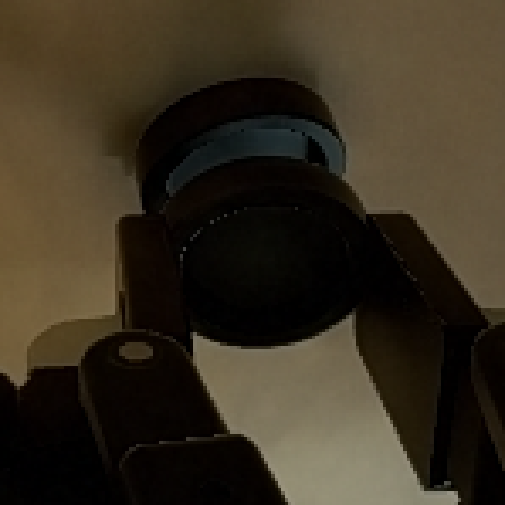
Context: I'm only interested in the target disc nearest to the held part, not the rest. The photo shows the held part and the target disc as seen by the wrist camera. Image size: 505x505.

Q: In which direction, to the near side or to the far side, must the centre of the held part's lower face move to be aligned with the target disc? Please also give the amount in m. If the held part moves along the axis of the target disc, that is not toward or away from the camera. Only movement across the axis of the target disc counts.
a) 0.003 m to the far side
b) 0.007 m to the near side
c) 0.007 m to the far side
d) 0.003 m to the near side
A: d
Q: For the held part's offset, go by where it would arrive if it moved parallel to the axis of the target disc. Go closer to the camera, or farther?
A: Closer.
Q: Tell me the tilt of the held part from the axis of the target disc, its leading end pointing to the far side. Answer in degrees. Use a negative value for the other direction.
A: 15
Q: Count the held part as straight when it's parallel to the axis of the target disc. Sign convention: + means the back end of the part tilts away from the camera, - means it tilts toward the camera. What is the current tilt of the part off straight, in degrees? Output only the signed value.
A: -15
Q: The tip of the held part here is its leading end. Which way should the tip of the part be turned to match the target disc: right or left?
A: Left
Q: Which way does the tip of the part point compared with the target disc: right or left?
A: Right
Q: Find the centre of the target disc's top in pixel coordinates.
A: [245, 184]
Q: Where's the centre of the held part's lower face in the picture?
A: [259, 237]
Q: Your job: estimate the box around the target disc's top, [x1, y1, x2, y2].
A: [142, 113, 347, 247]
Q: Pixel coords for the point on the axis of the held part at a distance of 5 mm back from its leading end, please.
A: [263, 261]
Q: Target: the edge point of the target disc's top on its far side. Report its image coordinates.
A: [262, 239]
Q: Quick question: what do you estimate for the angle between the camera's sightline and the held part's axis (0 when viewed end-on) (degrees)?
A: 43 degrees
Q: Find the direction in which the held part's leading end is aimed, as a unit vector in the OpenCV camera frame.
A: [-0.01, -0.58, 0.82]
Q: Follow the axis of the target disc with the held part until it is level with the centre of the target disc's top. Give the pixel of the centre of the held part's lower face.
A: [246, 196]
